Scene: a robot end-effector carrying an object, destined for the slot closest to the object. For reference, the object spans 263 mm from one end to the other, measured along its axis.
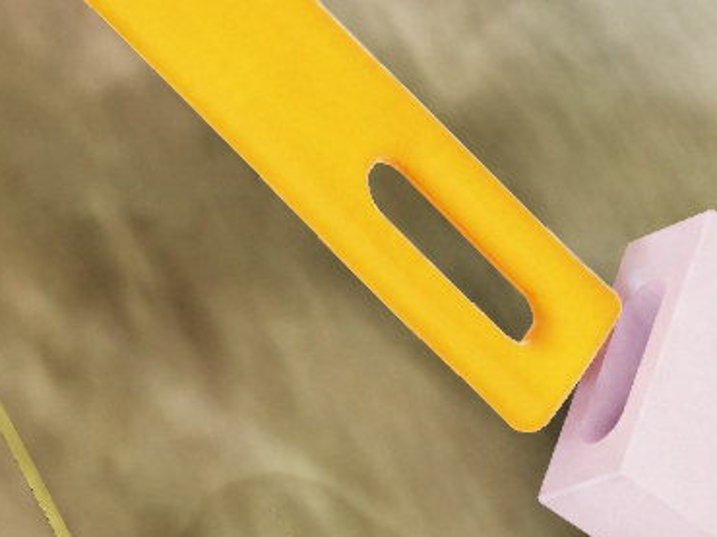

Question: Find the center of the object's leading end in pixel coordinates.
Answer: [580, 374]
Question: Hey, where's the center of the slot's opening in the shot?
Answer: [622, 360]
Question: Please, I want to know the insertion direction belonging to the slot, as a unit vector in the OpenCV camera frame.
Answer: [0.70, 0.54, 0.47]
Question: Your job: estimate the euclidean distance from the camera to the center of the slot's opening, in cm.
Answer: 35.7 cm
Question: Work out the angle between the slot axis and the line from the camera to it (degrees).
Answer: 64°
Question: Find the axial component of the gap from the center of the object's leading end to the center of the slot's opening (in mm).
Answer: 3 mm
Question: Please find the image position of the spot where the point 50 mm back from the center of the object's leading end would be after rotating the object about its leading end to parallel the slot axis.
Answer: [225, 128]
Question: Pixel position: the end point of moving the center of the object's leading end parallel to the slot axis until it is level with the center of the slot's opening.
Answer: [597, 386]
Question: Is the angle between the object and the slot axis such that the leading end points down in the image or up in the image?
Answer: down
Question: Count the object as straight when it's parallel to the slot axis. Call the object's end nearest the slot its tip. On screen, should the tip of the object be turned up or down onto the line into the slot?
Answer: up
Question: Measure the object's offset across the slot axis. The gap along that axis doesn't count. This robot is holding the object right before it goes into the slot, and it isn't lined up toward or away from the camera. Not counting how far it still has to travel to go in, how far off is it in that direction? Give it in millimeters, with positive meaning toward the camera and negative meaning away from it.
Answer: -1 mm
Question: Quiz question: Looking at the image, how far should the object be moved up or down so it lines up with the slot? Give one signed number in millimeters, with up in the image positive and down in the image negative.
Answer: +4 mm
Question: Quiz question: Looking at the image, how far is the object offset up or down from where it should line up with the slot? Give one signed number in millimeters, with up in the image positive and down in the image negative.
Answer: -4 mm
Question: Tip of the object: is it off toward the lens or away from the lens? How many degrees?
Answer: Toward the lens, 10°
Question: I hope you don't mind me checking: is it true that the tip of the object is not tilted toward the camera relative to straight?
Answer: No
